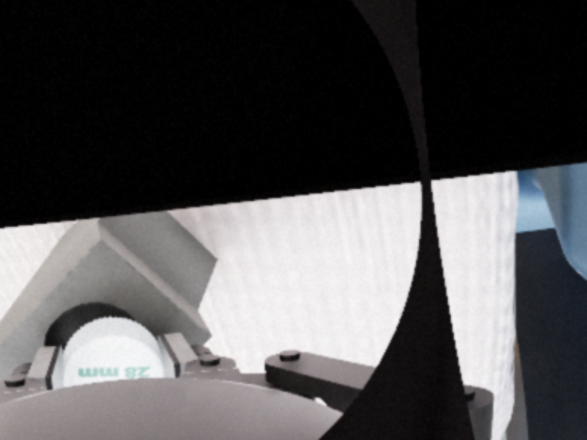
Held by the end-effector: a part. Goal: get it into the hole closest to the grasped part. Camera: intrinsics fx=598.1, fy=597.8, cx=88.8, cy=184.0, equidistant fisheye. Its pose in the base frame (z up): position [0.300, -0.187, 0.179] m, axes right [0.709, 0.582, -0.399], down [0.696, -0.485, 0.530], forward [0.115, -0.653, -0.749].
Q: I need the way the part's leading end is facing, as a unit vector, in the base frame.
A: [0.01, -0.59, -0.81]

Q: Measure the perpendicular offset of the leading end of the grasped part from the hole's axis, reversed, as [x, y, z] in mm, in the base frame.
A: [-5.4, -1.7, 1.3]

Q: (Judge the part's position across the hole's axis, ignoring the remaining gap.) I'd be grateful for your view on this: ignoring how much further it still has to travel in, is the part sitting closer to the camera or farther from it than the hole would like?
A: farther

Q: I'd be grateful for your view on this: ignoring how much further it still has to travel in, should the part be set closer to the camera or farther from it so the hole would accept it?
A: closer

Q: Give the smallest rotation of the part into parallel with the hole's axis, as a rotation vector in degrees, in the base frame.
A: [0, 0, 0]

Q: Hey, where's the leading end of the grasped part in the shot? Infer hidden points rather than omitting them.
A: (112, 362)

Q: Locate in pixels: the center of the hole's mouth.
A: (94, 350)

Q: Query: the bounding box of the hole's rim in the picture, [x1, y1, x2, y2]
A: [43, 302, 145, 395]

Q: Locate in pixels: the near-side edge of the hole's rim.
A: (89, 302)

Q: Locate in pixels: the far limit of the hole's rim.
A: (100, 394)

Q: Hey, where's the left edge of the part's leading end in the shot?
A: (62, 367)

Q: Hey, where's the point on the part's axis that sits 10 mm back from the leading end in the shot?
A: (113, 376)

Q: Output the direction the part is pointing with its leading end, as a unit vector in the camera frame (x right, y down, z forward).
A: [-0.01, -0.14, 0.99]

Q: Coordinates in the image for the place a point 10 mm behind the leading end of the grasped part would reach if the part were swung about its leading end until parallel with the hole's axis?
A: (114, 376)

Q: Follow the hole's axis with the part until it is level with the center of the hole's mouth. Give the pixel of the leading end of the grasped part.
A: (111, 356)

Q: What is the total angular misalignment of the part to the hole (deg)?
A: 1 deg
